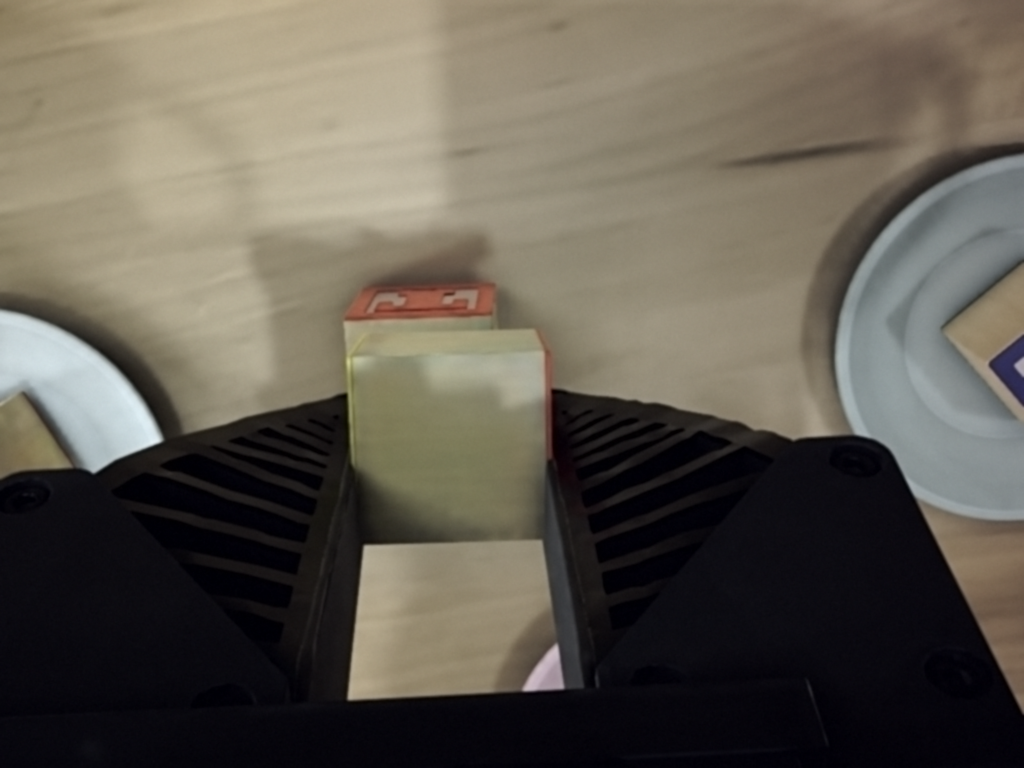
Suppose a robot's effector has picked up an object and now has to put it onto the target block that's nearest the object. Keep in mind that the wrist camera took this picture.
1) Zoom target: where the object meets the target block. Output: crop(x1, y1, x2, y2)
crop(230, 160, 680, 610)
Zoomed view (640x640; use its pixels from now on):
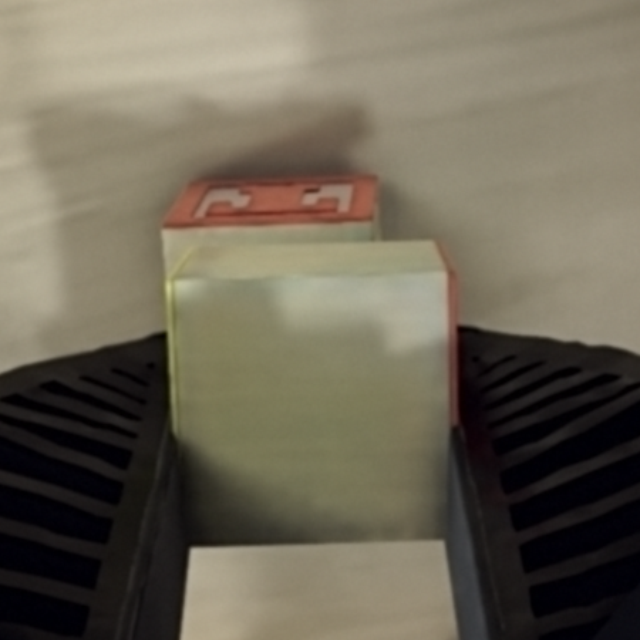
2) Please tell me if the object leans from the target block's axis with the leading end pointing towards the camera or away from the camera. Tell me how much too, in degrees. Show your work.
Leading end at (319, 361)
20 mm back along its center line: (316, 394)
If it were straight, that would be at (308, 415)
The difference has a component of 22.0 px towards the camera
At about 8.57 px/mm, that's 22.0 / 8.57 = 2.6 mm
Its rear end leans asin(2.6 / 20) = 7° that way, so its leading end points away from the camera
So: Away, 7 degrees
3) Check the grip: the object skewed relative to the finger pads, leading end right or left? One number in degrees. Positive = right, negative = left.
0
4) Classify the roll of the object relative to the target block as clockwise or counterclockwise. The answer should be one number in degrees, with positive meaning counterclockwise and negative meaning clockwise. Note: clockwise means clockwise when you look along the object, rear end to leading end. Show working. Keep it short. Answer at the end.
Across its leading end, its midline runs from (195, 365) to (442, 358)
Matched to the target block, that would run from (195, 367) to (442, 355)
So it's rolled about 1° clockwise
So: -1
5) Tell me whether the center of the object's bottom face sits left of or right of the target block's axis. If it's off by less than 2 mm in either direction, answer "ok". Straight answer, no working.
Right
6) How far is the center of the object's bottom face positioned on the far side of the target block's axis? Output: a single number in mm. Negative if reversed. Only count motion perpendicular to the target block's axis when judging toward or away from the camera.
-6.0
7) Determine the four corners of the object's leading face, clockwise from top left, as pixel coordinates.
(190, 246), (440, 240), (444, 473), (200, 480)
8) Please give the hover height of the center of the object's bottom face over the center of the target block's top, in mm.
29.3 mm
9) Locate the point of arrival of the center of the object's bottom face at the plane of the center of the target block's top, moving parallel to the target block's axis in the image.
(332, 298)
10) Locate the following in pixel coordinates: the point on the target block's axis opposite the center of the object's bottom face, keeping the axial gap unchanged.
(252, 392)
